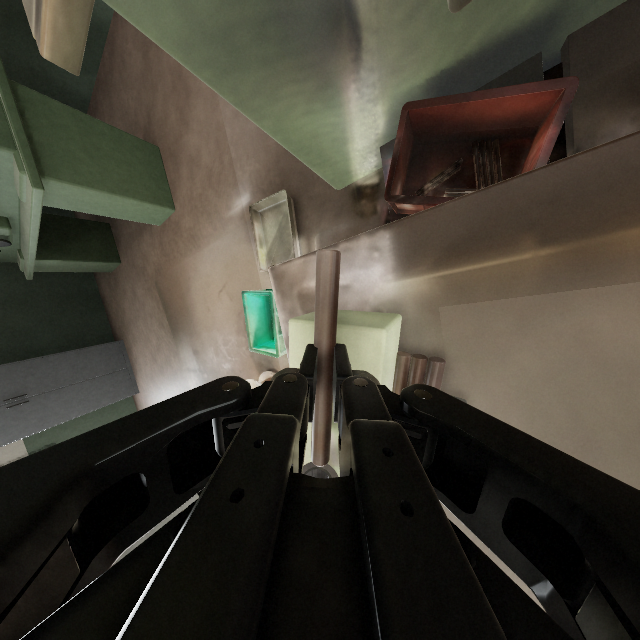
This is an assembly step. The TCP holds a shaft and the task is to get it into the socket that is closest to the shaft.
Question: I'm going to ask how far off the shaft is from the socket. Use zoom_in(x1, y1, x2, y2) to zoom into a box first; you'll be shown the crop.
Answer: zoom_in(210, 380, 360, 530)
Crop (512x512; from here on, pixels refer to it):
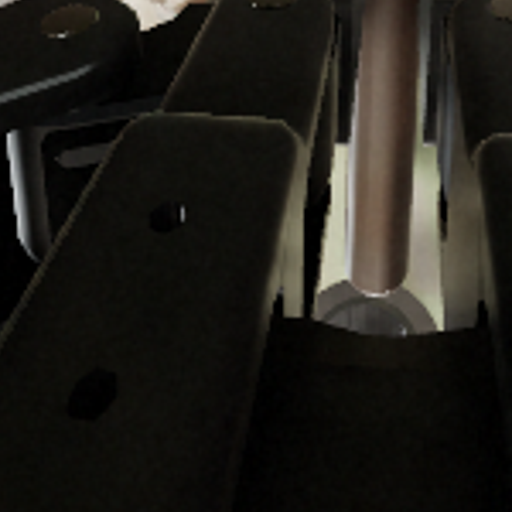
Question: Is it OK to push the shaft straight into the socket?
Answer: Yes. It's lined up and straight, so push it straight in.
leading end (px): (376, 267)
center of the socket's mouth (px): (364, 350)
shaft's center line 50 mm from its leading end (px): (386, 25)
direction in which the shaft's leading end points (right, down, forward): [-0.03, 0.98, 0.22]
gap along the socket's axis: 18.4 mm
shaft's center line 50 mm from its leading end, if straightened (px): (381, 28)
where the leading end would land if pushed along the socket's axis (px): (374, 344)
